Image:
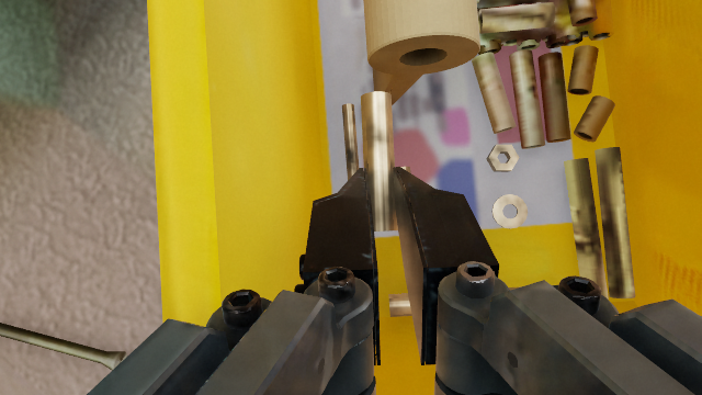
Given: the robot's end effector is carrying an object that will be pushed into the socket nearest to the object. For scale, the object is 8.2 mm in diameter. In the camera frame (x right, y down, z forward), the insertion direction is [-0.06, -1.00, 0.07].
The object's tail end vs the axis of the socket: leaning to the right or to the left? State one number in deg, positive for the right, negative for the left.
-1
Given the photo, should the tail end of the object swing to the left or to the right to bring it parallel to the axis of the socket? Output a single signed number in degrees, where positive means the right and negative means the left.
1
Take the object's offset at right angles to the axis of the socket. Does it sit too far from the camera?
No.
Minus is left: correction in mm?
13.7 mm
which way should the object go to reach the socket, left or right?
right
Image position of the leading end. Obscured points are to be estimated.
[375, 96]
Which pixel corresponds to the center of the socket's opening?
[423, 57]
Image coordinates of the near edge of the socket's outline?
[423, 48]
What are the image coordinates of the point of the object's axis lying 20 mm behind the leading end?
[379, 168]
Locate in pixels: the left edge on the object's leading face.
[360, 97]
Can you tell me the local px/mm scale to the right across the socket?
3.7
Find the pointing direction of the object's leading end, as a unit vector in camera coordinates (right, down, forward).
[-0.04, -1.00, 0.08]
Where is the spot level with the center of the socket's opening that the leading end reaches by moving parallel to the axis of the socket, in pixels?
[373, 60]
